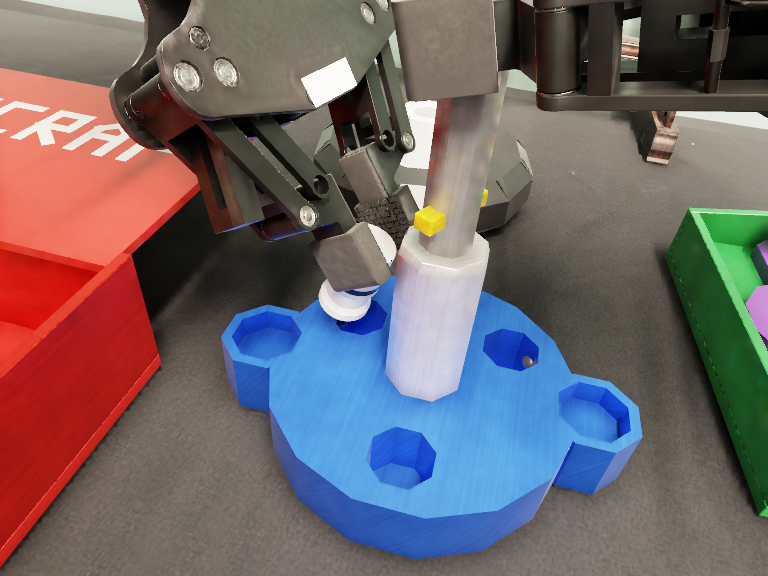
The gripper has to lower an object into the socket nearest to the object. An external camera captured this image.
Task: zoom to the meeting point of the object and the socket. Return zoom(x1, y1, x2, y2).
zoom(270, 250, 410, 390)
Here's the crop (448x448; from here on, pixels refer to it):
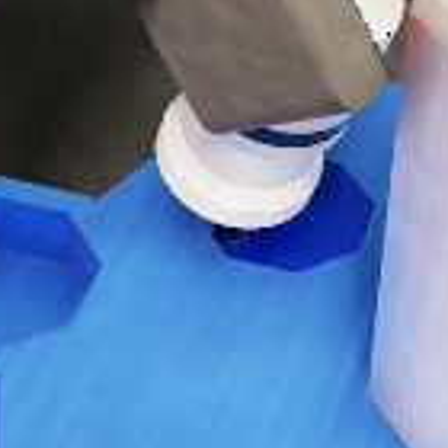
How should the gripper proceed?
Tilt the object's top 14.7° left and 9.4° to the far side, pivoting on its bottom. Move the object 6.1 mm right and 0.9 mm to the near side. Then slide it straight in.
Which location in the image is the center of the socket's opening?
[286, 209]
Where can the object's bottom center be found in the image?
[232, 168]
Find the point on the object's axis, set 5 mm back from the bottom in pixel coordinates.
[245, 140]
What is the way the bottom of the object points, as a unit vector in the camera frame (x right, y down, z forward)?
[-0.32, 0.62, 0.72]
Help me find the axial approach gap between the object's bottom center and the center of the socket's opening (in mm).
4.9 mm
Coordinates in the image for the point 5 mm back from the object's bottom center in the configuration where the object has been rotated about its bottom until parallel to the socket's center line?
[233, 133]
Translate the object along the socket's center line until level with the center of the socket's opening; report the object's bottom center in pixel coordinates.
[231, 201]
